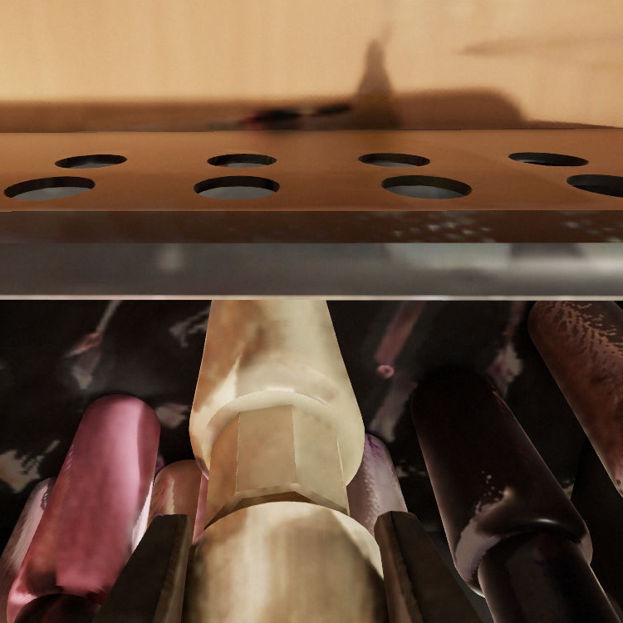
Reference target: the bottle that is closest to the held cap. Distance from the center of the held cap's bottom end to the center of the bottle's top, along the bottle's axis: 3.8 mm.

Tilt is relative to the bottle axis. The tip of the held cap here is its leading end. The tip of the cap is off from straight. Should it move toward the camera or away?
away
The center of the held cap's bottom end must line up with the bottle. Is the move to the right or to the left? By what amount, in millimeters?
left, 0.3 mm
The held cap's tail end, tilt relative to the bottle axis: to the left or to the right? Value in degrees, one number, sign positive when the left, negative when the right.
0
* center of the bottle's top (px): (280, 540)
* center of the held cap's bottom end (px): (283, 564)
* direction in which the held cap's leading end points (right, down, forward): [0.02, -0.42, 0.91]
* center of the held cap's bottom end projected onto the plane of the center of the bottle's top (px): (282, 540)
